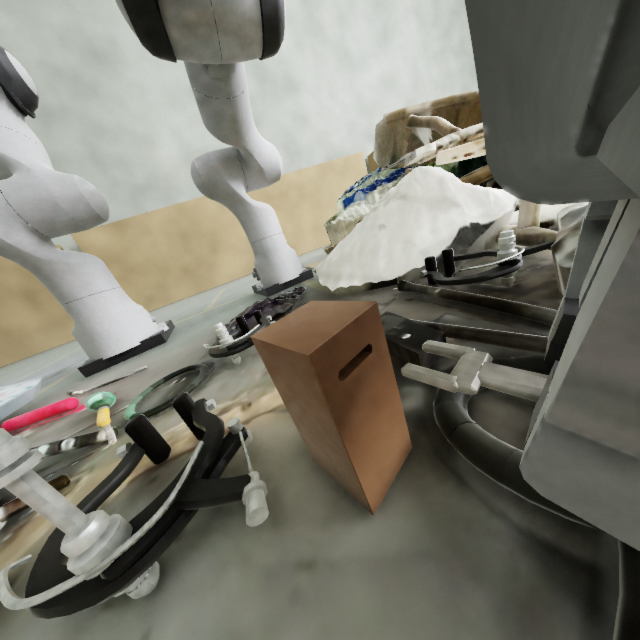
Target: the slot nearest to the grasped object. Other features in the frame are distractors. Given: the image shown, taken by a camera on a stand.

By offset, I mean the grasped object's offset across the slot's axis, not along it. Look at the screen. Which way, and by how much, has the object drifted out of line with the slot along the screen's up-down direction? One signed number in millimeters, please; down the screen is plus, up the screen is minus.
-6.5 mm

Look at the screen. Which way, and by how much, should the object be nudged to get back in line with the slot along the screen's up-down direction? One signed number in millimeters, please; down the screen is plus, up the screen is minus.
+6.5 mm

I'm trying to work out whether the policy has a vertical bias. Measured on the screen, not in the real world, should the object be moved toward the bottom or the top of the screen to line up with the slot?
Bottom

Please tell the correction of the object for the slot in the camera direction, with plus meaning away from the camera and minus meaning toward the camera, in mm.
-6.6 mm

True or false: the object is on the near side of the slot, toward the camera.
False

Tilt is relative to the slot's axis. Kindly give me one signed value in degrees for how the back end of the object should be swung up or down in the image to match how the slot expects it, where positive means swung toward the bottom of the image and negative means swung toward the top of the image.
-2°

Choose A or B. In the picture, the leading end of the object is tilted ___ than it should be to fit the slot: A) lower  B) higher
B

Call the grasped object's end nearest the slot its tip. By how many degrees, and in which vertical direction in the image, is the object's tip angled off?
2° up

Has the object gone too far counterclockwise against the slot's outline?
No
